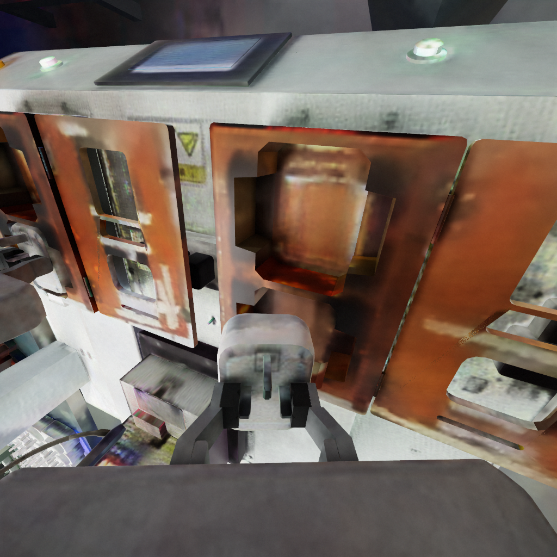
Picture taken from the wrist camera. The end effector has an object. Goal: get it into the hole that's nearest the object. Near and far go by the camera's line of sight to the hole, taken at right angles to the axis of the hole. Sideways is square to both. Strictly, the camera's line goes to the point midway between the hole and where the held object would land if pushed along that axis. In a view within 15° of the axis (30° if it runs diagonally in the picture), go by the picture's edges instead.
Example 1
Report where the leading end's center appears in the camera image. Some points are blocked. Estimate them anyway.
[264, 356]
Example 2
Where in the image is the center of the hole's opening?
[289, 341]
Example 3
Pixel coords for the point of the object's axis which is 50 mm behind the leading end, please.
[264, 425]
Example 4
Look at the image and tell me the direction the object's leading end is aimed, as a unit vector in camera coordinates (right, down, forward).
[-0.05, -0.47, 0.88]
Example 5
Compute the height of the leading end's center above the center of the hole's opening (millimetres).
21 mm
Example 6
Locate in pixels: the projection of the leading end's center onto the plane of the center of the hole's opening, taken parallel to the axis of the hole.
[276, 337]
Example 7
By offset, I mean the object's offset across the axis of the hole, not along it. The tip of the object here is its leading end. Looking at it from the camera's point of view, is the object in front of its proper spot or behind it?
behind
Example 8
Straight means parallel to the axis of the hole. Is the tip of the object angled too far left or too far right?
Too far left
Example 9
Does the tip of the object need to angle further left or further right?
Further right
